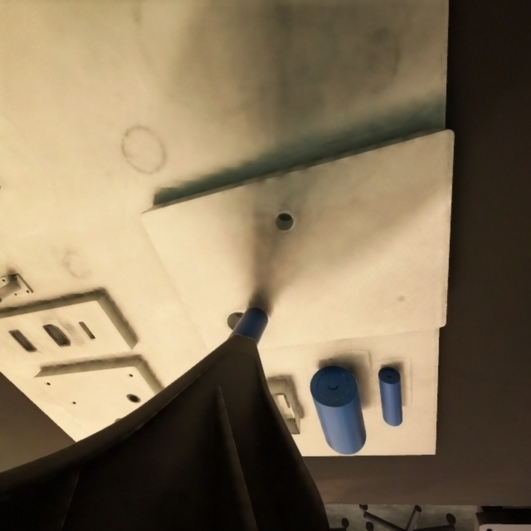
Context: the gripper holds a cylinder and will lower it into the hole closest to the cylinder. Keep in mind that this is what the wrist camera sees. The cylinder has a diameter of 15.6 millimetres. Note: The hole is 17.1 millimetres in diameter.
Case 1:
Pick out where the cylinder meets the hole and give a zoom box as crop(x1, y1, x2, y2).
crop(210, 280, 310, 380)
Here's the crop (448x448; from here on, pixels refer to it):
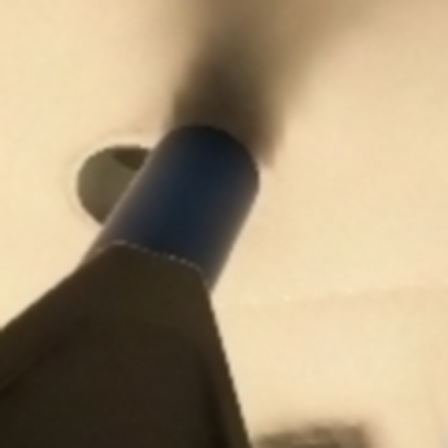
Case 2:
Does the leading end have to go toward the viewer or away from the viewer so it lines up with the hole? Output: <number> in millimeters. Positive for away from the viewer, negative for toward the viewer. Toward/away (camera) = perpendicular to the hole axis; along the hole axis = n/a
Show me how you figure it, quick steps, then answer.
Leading end at (205, 172), hole at (134, 193)
Gap along the axis ≈ 3.4 mm
Pushed straight in, it lands at (209, 156)
Its miss has a component of 54.5 px toward the viewer
Scale that way ≈ 5.35 px/mm
Offset = 54.5 / 5.35 = 10.2 mm
Answer: 10.2
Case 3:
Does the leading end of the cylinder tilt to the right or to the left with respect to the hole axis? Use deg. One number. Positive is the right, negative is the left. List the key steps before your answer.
Leading end at (205, 172)
10 mm back along its center line: (182, 214)
If it were straight, that would be at (194, 223)
The difference has a component of 13.6 px to the left
At about 7.73 px/mm, that's 13.6 / 7.73 = 1.8 mm
Its back end leans asin(1.8 / 10) = 10° that way, so its leading end points to the right
Answer: 10
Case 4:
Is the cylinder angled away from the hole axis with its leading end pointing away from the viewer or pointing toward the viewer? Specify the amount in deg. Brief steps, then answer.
If it were straight, the cylinder would be seen about 42° from end-on
It's seen about 37° from end-on
Its back end leans 42 - 37 = 5° toward the viewer, so its leading end points away from the viewer
Answer: Away, 5°
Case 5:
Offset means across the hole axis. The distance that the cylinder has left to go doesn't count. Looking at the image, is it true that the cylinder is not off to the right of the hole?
No
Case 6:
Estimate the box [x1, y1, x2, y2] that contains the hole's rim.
[76, 145, 193, 237]
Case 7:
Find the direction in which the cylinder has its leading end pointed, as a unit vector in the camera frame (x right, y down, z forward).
[0.27, -0.35, 0.90]
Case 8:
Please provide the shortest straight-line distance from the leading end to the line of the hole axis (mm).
13.5 mm
